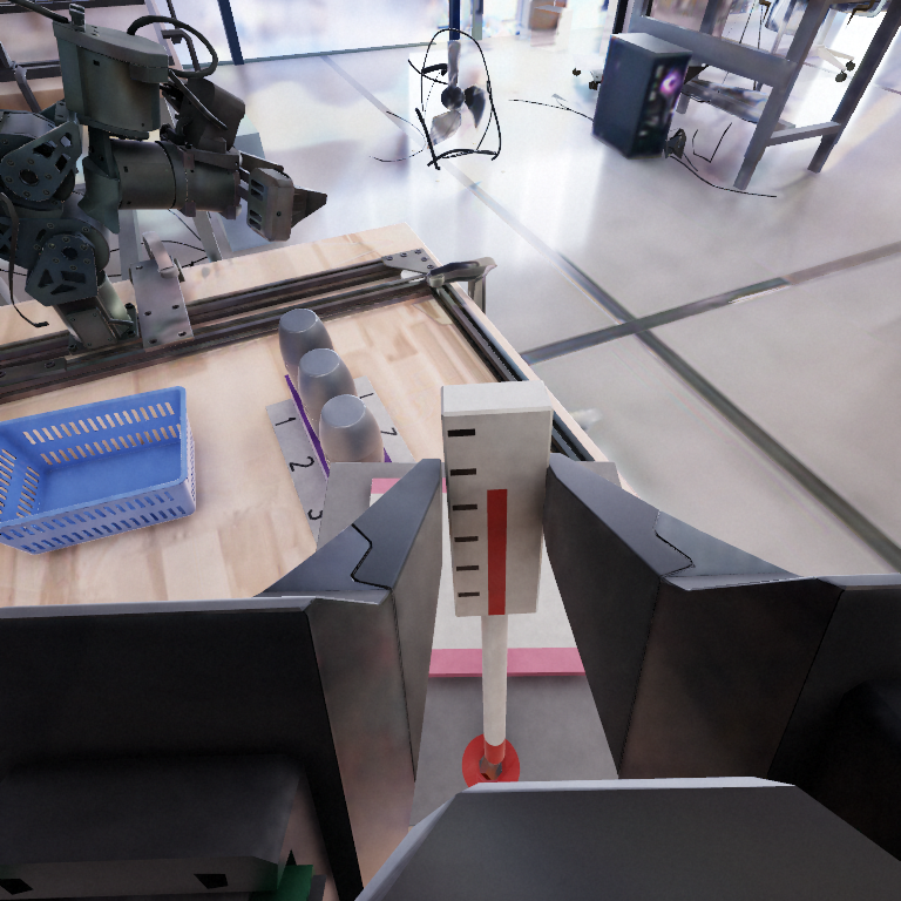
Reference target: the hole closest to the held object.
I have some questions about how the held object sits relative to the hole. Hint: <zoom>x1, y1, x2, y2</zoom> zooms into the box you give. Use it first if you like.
<zoom>440, 700, 560, 820</zoom>
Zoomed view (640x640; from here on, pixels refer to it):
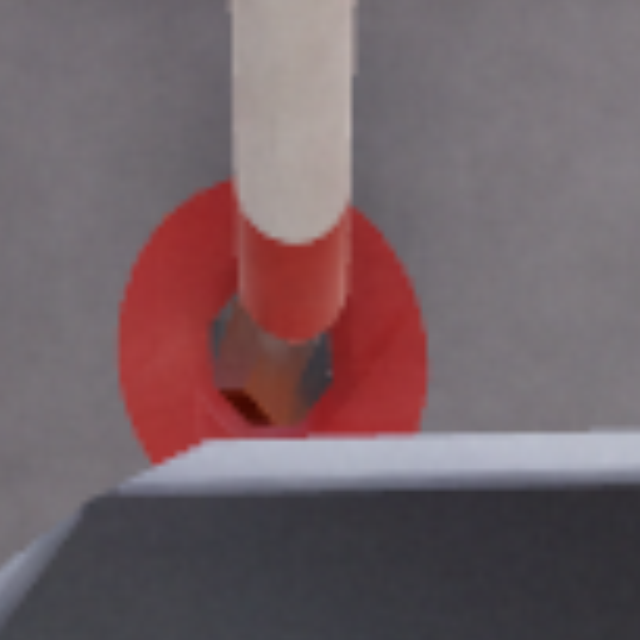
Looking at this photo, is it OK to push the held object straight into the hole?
No. Tilt the held object's rear end 4° right and 15° down in the image, pivoting on its bottom. Then guide it straight in.
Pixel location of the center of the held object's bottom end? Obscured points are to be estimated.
(292, 310)
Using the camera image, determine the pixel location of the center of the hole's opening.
(272, 349)
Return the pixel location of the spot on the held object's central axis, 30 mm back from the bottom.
(292, 75)
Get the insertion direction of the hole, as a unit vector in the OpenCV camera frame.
[-0.01, 0.64, 0.77]
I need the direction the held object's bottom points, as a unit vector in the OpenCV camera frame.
[0.05, 0.81, 0.58]
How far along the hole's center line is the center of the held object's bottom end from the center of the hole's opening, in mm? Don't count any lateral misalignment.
Can't tell exactly from nearly end-on: probably 4 to 28 mm. A look from the side would help.
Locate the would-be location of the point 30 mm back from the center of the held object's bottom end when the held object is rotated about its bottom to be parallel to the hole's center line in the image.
(334, 218)
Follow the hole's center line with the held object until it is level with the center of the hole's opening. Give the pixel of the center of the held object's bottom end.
(271, 356)
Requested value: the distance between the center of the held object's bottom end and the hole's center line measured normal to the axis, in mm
0.4 mm
